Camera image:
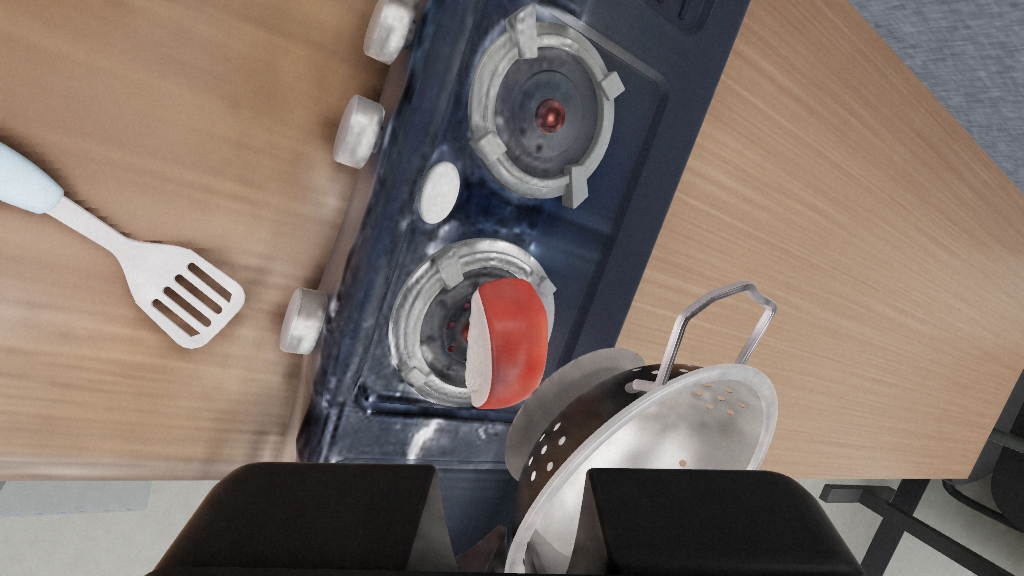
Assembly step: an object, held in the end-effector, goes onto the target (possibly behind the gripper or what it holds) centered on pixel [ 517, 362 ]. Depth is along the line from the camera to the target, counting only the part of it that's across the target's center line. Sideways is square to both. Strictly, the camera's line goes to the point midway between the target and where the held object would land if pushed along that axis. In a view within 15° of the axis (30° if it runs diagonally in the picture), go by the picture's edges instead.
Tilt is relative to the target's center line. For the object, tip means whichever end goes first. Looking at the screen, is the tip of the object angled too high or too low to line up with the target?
Too high
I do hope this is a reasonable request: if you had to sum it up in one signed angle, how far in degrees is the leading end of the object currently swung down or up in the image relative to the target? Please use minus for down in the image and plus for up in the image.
+7°
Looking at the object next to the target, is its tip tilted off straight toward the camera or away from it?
Its tip is tilted off toward the camera.
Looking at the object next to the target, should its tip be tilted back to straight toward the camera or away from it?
Its tip should be tilted back away from the camera.
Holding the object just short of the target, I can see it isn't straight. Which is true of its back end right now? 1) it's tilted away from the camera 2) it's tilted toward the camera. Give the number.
1
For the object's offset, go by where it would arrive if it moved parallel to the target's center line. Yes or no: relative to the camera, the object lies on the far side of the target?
Yes
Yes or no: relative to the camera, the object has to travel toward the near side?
Yes
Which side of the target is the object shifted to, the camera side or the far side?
The far side, 6 mm.
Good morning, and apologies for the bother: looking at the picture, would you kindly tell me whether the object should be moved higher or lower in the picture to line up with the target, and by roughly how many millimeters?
Higher, by 1 mm
